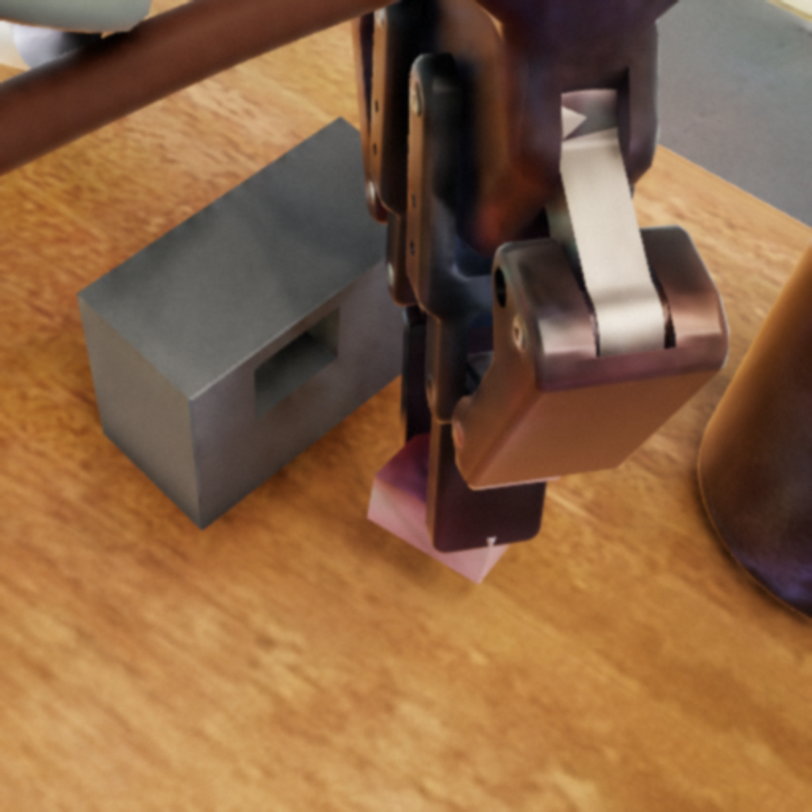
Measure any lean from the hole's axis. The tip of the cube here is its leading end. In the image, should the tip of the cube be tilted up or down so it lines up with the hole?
up
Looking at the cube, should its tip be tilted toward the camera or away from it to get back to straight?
away
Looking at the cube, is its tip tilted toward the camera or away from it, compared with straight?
toward
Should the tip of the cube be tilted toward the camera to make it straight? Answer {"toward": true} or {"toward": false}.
{"toward": false}
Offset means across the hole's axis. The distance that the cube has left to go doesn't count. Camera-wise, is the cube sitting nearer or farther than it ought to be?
farther
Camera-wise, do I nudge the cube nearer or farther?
nearer
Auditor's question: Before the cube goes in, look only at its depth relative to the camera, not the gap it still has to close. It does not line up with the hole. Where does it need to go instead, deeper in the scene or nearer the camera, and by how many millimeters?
Nearer the camera, 2.4 mm
